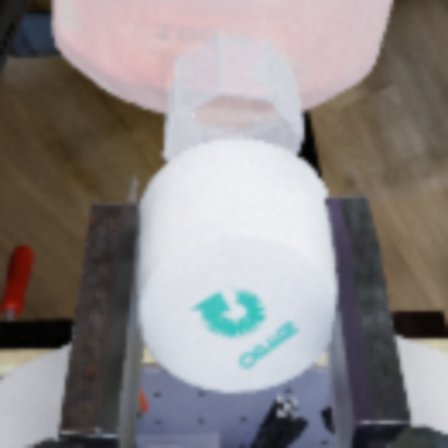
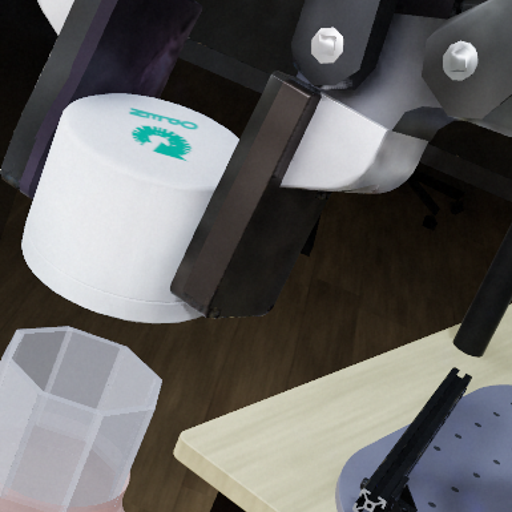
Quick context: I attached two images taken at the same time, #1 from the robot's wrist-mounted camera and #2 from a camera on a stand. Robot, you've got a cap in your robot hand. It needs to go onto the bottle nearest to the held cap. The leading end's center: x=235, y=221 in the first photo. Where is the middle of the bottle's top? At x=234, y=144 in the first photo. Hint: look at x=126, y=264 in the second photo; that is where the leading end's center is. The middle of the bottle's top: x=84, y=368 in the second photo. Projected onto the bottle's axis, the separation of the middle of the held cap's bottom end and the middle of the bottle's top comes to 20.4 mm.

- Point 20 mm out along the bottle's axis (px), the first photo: x=237, y=219
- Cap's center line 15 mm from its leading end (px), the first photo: x=237, y=280
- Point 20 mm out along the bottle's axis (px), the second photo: x=124, y=265
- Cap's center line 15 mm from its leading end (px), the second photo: x=149, y=184
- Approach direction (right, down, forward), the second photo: [-0.41, 0.85, 0.33]
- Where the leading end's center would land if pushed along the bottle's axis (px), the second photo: x=86, y=369
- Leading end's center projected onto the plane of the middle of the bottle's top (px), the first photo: x=232, y=145
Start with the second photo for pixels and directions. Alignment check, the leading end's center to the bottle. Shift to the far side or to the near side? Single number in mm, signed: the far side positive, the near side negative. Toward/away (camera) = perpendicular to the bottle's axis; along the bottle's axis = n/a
0.1
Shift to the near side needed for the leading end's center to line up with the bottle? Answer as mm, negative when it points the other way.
-0.1
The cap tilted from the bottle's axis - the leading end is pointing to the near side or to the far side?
Far side
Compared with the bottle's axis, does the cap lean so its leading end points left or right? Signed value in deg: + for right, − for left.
5
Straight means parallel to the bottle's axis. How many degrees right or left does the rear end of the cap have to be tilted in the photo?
5° right.
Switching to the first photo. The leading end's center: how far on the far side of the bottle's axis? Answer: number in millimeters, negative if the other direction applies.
0.0
